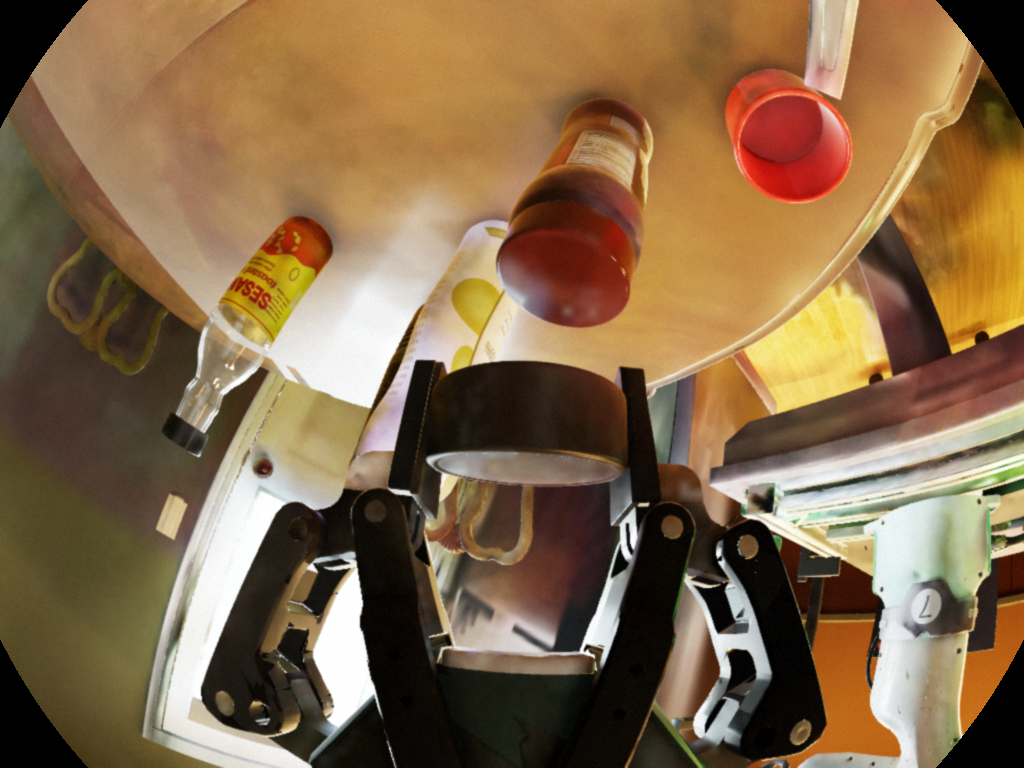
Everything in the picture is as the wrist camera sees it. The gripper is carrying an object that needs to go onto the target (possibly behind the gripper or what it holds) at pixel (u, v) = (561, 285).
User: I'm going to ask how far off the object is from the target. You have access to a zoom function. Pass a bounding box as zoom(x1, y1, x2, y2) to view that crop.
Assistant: zoom(390, 140, 810, 560)
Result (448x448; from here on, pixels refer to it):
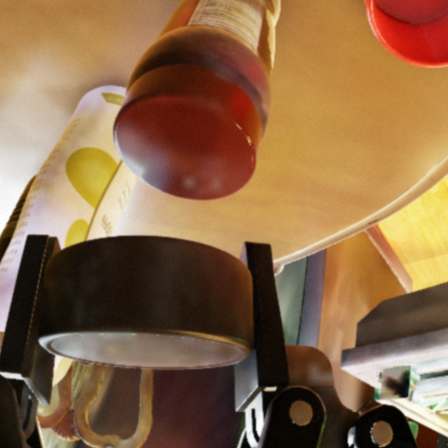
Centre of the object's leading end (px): (148, 278)
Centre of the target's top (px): (182, 155)
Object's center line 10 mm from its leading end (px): (147, 318)
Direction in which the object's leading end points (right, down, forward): [0.05, -0.93, 0.38]
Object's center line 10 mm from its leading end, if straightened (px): (136, 315)
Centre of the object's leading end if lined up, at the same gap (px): (147, 263)
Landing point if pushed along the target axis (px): (182, 172)

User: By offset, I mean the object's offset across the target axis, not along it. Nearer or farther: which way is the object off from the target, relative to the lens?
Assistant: Farther

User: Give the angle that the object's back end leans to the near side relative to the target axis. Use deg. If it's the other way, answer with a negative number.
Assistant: -5

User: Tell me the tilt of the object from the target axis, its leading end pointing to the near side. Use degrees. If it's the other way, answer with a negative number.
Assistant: 5

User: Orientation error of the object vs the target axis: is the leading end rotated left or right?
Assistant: Left

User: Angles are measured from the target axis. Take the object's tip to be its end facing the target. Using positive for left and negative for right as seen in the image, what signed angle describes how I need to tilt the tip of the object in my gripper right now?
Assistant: -15°
